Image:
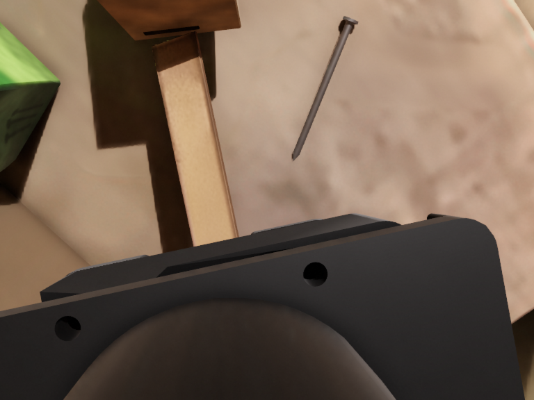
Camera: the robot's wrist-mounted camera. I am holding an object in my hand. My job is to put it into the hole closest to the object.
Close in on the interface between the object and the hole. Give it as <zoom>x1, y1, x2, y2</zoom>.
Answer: <zoom>50, 0, 310, 260</zoom>
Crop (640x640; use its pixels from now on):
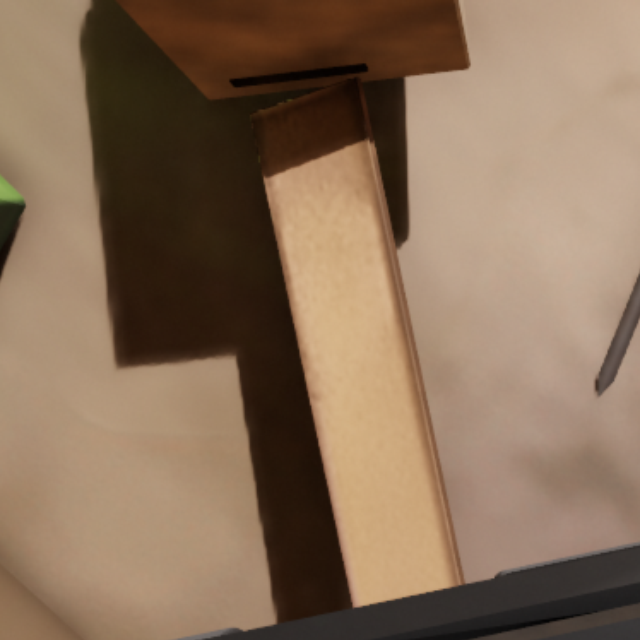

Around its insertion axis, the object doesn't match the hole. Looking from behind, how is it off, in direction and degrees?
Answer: Counter-clockwise by 19.8°

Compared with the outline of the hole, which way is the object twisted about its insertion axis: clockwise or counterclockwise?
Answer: It's twisted counterclockwise.

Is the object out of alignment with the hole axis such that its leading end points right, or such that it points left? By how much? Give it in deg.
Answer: left, 4.9 deg

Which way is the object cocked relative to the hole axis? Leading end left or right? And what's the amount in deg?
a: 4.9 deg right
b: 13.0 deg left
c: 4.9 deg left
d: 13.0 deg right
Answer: c

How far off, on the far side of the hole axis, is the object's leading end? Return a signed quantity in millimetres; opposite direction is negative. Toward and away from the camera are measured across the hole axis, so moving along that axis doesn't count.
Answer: 0.0

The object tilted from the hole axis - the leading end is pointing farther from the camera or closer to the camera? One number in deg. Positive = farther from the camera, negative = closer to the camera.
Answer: 1.0

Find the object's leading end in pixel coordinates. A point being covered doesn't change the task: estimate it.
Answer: (304, 96)

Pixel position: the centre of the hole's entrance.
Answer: (299, 75)

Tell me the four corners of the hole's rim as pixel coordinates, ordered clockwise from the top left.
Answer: (227, 79), (365, 63), (369, 71), (234, 87)

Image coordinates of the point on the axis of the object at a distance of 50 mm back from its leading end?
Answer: (373, 427)

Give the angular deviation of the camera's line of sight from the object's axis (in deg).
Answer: 71.4 deg

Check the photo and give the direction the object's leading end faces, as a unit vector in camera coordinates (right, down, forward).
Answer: [-0.20, -0.98, -0.02]

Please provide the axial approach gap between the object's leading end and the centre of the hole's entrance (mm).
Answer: 3.1 mm

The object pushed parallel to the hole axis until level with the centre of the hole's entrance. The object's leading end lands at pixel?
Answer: (301, 75)
